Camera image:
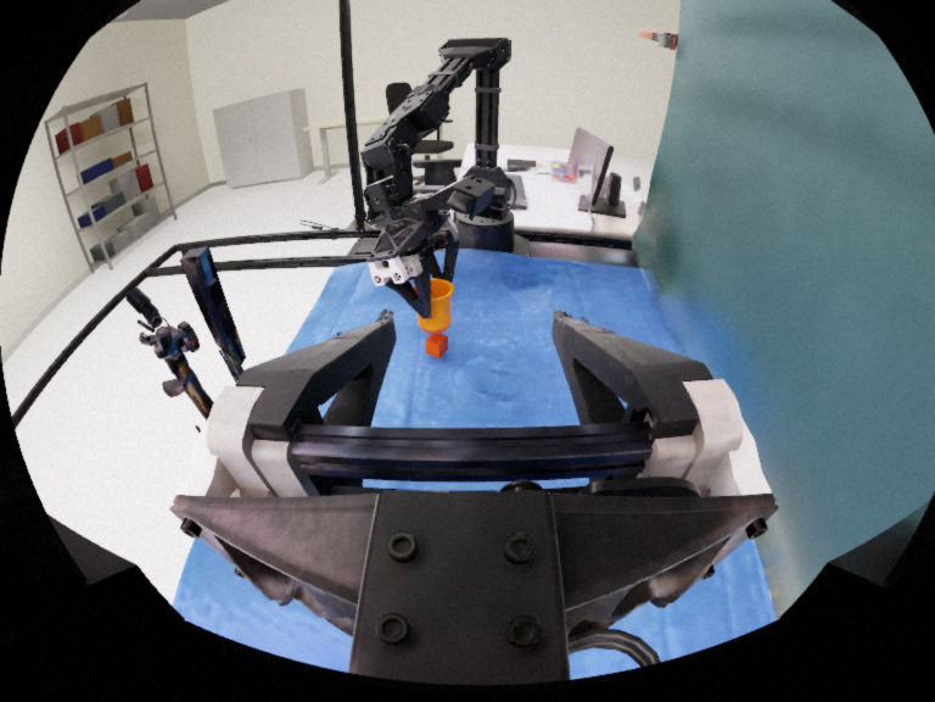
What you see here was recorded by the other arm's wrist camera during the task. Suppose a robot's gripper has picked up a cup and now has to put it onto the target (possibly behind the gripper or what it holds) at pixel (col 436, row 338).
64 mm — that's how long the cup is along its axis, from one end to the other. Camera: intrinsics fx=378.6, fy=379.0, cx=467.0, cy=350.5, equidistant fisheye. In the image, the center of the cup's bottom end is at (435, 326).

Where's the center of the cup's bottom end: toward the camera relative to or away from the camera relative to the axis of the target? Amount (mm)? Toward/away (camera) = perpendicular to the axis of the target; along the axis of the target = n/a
Unclear from this view: probably between 2.0 mm toward and 10.0 mm away. I'd look again from closer, or from another side.

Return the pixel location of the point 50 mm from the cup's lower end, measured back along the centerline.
(432, 297)

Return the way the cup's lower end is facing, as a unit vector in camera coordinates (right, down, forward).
[0.01, 0.77, 0.64]

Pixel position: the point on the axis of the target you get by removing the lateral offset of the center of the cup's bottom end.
(436, 329)

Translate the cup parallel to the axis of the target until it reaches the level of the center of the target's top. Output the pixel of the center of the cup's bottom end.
(435, 335)
